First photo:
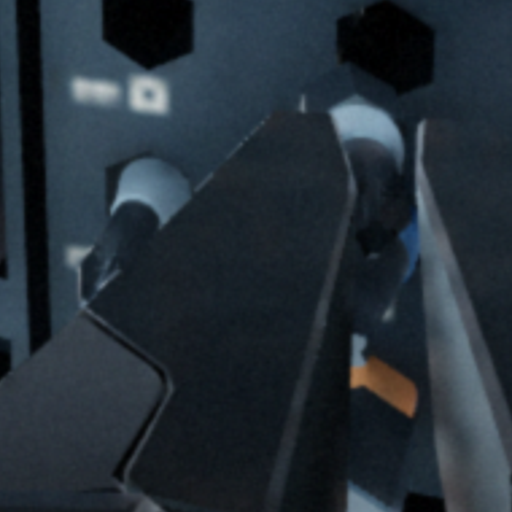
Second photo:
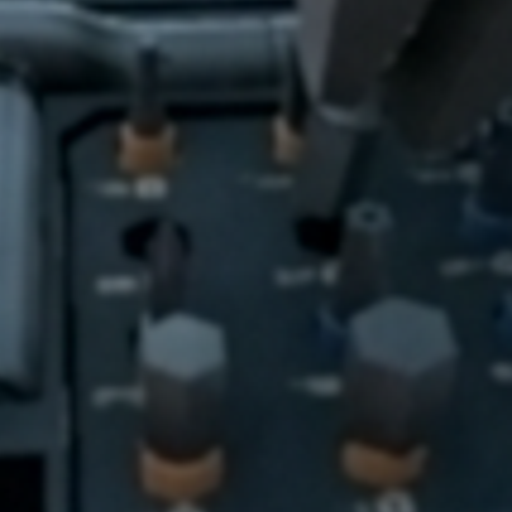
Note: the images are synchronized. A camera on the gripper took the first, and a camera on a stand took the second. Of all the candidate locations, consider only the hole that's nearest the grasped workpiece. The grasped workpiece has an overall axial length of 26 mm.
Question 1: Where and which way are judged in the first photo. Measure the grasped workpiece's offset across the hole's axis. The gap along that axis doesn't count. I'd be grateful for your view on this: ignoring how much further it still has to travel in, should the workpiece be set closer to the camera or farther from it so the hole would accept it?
closer

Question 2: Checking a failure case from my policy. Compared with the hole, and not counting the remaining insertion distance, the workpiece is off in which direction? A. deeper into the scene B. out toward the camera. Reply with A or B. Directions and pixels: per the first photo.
A

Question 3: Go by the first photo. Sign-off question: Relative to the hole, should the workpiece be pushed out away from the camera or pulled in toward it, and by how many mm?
In toward the camera, 2.7 mm

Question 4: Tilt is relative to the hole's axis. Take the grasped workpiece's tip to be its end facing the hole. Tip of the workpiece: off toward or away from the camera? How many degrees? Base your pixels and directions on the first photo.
Away, 17°

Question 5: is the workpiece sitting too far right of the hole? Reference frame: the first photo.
no

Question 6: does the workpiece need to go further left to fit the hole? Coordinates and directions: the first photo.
no

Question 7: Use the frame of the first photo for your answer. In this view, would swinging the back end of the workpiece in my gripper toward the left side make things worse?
No

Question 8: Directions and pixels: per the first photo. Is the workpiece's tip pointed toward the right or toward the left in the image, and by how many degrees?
Toward the left, 9°

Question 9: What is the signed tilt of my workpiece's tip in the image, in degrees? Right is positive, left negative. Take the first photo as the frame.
-9°
